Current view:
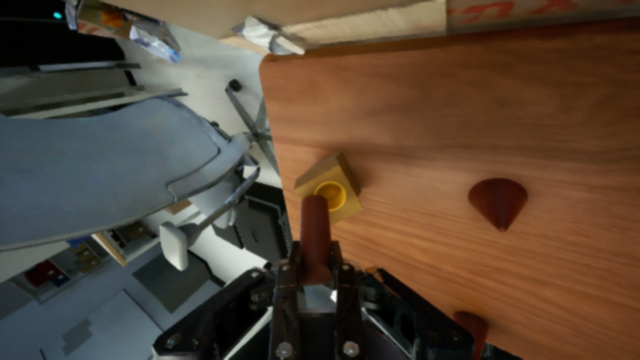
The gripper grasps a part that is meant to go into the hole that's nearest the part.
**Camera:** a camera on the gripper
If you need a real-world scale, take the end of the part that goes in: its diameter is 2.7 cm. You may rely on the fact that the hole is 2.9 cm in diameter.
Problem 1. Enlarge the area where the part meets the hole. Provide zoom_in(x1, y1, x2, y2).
zoom_in(220, 110, 400, 290)
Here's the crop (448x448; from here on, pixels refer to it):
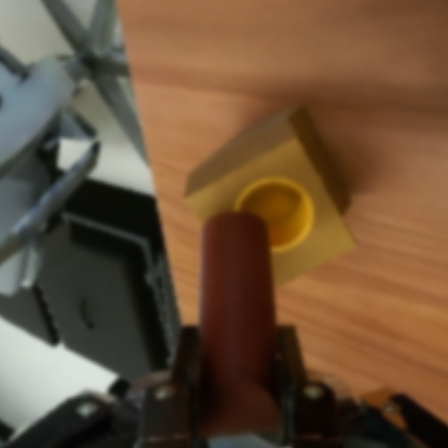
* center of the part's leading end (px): (235, 232)
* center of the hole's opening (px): (273, 215)
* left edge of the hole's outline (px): (238, 221)
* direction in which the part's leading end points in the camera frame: [-0.04, -0.72, 0.70]
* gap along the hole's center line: 7.0 mm
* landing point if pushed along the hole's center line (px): (235, 225)

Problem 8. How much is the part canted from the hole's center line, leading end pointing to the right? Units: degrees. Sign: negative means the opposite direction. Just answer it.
+4

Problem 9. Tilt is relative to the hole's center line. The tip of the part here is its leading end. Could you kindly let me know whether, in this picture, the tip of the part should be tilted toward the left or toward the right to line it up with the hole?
The tip should be tilted toward the left.

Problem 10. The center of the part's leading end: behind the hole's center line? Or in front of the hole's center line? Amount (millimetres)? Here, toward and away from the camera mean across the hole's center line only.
1.5 mm behind

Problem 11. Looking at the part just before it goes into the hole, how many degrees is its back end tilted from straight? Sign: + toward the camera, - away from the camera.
-27°
